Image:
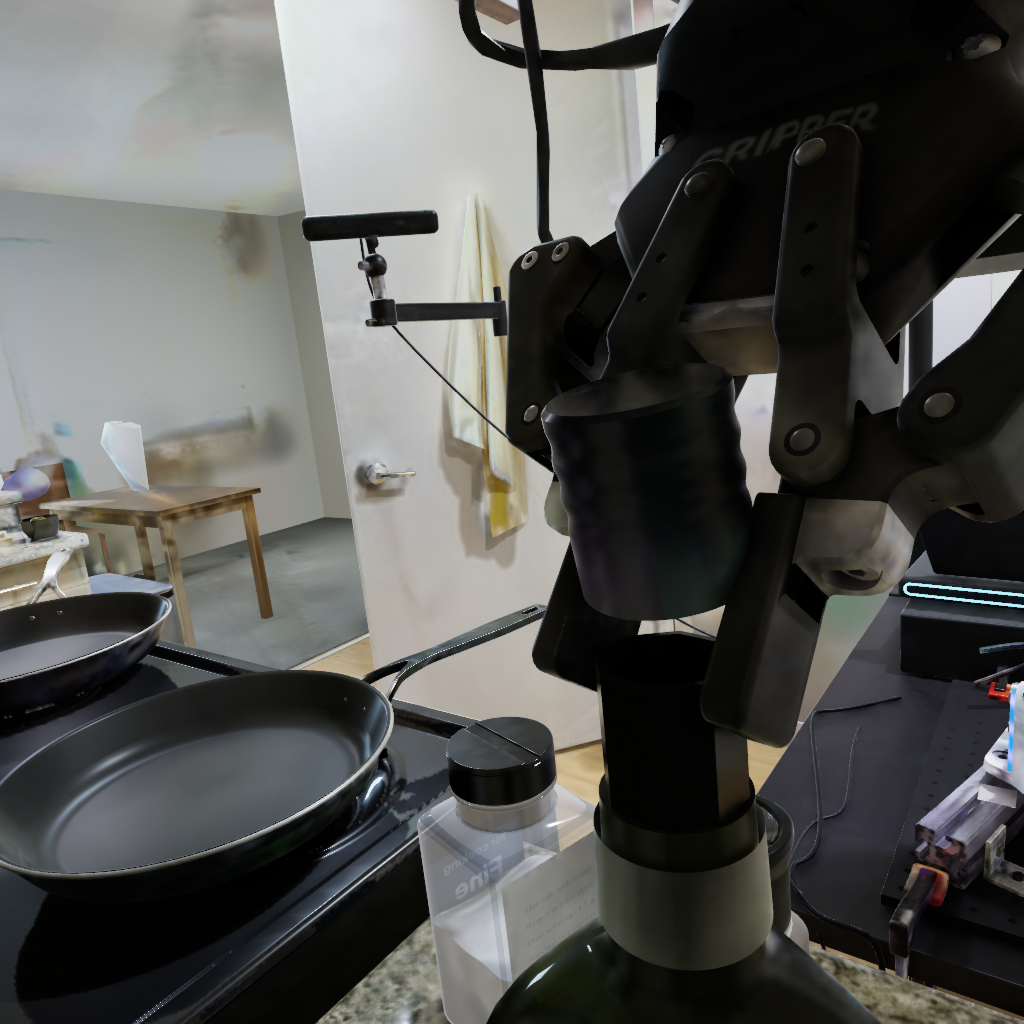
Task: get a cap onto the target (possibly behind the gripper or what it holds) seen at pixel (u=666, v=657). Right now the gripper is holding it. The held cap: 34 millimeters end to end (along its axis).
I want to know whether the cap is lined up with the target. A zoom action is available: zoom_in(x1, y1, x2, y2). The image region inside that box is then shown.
zoom_in(490, 250, 960, 720)
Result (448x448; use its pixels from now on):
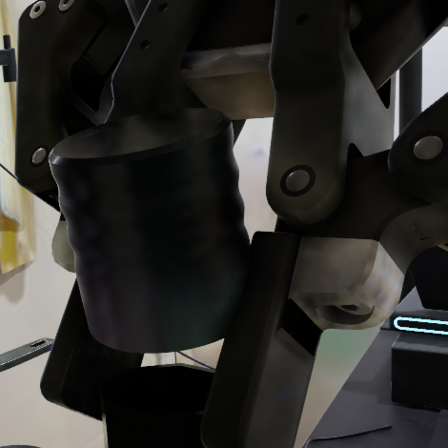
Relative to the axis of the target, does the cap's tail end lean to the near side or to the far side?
near side
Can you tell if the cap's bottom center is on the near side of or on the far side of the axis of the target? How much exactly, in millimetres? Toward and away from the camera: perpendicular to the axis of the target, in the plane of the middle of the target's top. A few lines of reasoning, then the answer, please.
Bottom at (171, 310), target at (167, 388)
Gap along the axis ≈ 13.4 mm
Pushed straight on, it lands at (175, 379)
Its miss has a component of 9.3 px to the far side
Scale that way ≈ 2.11 px/mm
Offset = 9.3 / 2.11 = 4.4 mm
=> far side, 4.4 mm
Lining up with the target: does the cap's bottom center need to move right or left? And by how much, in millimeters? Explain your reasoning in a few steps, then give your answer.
Bottom at (171, 310), target at (167, 388)
Gap along the axis ≈ 13.4 mm
Pushed straight on, it lands at (175, 379)
Its miss has a component of 8.3 px right
Scale that way ≈ 5.51 px/mm
Offset = 8.3 / 5.51 = 1.5 mm
=> left, 1.5 mm
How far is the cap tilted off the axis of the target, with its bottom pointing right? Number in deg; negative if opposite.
6
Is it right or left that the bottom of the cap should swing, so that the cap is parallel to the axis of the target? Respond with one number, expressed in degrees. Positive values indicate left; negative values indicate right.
6
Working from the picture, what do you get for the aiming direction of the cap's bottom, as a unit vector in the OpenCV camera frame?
[0.24, 0.92, 0.32]
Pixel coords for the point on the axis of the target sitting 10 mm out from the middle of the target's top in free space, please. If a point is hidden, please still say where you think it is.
(164, 336)
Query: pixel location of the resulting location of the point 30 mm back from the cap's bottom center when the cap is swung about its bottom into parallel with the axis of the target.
(159, 147)
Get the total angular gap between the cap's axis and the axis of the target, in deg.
11 degrees
